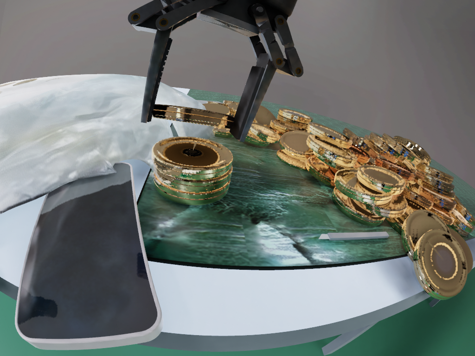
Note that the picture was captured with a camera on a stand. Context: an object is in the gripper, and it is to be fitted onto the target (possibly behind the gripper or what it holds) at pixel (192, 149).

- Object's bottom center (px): x=191, y=122
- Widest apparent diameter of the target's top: 81 px
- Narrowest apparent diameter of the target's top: 31 px
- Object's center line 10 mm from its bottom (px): x=193, y=111
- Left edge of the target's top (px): x=152, y=145
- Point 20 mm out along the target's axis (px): x=195, y=128
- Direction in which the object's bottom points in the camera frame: [-0.18, 0.95, 0.24]
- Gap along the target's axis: 23.3 mm
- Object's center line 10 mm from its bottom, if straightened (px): x=193, y=111
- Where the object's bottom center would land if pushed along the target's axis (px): x=188, y=146
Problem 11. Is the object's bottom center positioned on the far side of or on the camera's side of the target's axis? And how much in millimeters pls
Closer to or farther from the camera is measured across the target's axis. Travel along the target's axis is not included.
Hard to tell from this view: probably between 4.0 mm to the far side and 14.0 mm to the far side. I'd look again from closer, or from another side.
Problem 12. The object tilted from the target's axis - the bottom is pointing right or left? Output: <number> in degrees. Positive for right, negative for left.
-2
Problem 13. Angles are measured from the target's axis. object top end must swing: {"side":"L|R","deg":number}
{"side":"L","deg":2}
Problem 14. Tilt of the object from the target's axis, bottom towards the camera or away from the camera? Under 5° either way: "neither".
Towards
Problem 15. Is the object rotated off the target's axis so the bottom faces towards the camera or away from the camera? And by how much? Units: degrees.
Towards, 14°
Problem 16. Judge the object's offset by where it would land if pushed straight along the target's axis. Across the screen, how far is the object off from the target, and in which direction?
4.0 mm to the left
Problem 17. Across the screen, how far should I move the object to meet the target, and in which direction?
4.0 mm to the right
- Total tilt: 14°
